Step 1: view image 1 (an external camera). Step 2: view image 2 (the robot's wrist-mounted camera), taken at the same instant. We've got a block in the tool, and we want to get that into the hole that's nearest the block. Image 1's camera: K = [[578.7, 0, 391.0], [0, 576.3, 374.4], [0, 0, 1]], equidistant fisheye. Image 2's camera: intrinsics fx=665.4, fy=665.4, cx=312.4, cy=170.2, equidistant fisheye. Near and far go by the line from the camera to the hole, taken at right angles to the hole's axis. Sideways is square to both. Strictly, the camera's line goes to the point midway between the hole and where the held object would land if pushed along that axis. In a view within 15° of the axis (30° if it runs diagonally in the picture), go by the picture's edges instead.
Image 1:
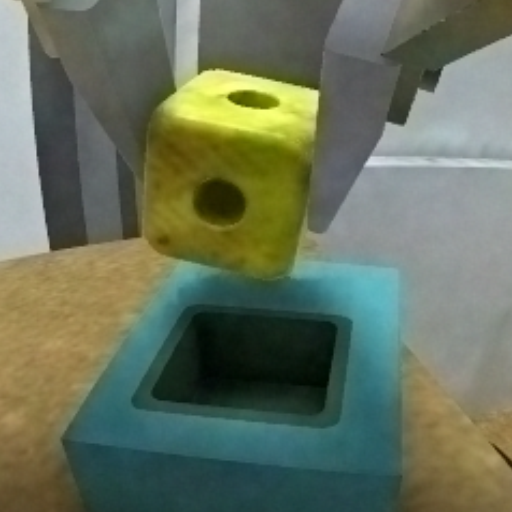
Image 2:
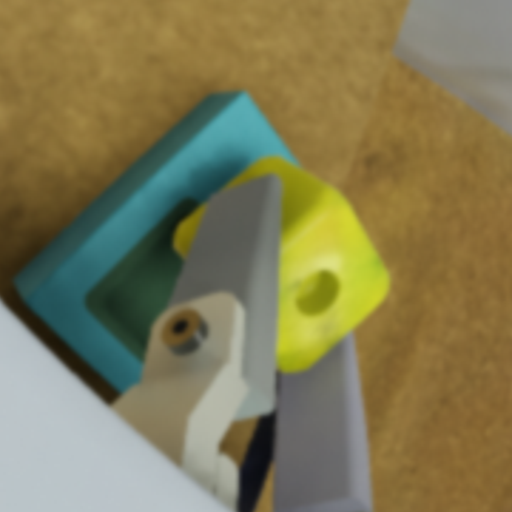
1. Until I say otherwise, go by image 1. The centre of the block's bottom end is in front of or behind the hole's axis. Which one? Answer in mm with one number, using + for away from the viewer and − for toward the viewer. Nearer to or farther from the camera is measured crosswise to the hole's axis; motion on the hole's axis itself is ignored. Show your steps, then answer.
Image 1: leading end at [232, 232], hole at [250, 356]
Image 2: leading end at [249, 235], hole at [183, 298]
Let g be the gap along the axis, d the offset away from image 1's camera, and s the offset to the right in image 1
s ≈ -3.4 mm
In image 1 it looks 31.8 mm out along the axis: 0.83 g + 0.56 d + 0.01 s = 31.8
In image 2 it looks -24.6 mm across the axis (down is positive): -1.0 d - 0.03 s = -24.6
Solving: g = 21.7 mm, d = 24.7 mm
Answer: +24.7
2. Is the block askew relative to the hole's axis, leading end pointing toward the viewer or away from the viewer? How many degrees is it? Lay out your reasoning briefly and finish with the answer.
If it were straight, the block would be seen about 68° from end-on
It's seen about 57° from end-on
Its tail end leans 68 - 57 = 11° toward the viewer, so its leading end points away from the viewer
Answer: away, 11°
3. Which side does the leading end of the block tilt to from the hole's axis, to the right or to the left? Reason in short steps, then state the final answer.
Leading end at [232, 232]
30 mm back along its center line: [249, 124]
If it were straight, that would be at [232, 117]
The difference has a component of 17.0 px to the right
At about 4.31 px/mm, that's 17.0 / 4.31 = 3.9 mm
Its tail end leans asin(3.9 / 30) = 7° that way, so its leading end points to the left
Answer: left
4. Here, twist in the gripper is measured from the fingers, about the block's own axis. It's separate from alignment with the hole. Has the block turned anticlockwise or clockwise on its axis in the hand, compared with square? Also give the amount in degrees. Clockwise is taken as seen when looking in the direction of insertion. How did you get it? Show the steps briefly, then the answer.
Across its leading end, its midline runs from [167, 218] to [300, 248]
Square in the fingers, that would run from [168, 217] to [299, 249]
So it's rolled about 2° anticlockwise
Answer: anticlockwise, 2°
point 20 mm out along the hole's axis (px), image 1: [248, 281]
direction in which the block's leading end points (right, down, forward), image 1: [-0.27, 0.68, 0.68]
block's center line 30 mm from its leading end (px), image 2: [304, 282]
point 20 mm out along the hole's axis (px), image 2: [210, 315]
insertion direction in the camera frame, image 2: [-0.54, -0.07, 0.84]
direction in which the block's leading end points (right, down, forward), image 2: [-0.52, -0.30, 0.80]
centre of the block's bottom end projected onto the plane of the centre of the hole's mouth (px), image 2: [216, 224]
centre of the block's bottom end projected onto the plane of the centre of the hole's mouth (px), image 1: [235, 306]
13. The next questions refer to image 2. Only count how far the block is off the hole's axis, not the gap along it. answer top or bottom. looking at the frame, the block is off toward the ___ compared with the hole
top
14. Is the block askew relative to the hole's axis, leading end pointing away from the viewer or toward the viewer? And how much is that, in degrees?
toward, 6°
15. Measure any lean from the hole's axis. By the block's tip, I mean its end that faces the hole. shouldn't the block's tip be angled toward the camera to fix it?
no
